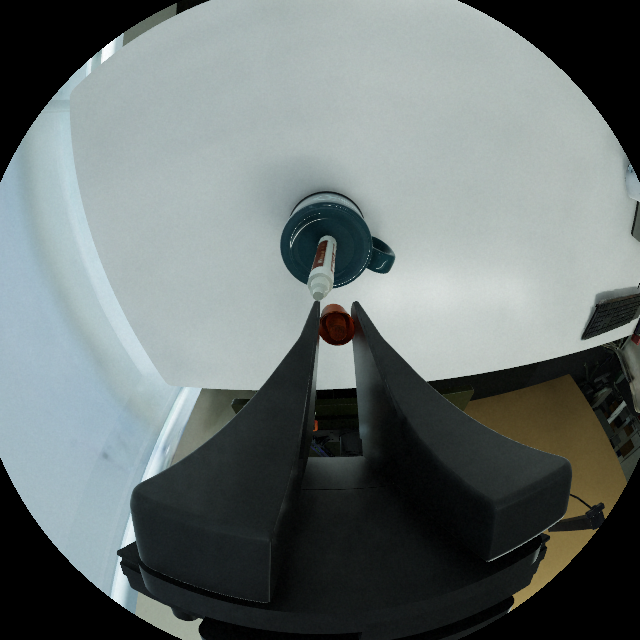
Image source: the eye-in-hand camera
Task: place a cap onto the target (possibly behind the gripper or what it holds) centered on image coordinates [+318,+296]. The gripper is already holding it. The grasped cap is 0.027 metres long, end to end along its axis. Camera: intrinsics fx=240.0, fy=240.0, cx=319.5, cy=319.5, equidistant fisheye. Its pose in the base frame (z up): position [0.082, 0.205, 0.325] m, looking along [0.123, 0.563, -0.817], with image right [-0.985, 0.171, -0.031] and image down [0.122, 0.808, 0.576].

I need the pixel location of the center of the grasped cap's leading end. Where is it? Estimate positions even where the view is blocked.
(334, 315)
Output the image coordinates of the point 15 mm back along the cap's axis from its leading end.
(334, 325)
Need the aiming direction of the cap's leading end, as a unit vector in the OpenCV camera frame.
[0.04, -0.34, 0.94]
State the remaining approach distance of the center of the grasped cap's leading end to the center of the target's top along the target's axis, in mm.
11.0 mm
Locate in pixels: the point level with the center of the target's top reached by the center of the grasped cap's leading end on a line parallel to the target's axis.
(333, 305)
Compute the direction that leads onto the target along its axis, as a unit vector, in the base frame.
[0.00, 0.00, -1.00]
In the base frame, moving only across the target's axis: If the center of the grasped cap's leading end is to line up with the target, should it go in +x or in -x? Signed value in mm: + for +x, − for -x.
8.3
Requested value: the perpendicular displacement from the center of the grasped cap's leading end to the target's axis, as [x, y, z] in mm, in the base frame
[8.3, -8.0, 0.0]
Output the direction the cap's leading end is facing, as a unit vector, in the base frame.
[0.03, 0.26, -0.97]
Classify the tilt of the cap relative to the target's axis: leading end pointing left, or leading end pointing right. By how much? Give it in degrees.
0.8° right
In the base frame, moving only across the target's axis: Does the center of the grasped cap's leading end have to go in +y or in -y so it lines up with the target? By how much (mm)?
8.0 mm -y
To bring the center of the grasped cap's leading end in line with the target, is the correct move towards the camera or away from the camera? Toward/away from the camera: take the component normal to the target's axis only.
Towards
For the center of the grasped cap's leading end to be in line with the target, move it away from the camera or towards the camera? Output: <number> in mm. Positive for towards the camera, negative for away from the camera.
6.4
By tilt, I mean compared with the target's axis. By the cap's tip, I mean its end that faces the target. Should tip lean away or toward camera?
toward
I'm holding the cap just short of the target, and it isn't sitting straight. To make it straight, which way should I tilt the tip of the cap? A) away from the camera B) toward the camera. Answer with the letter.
B
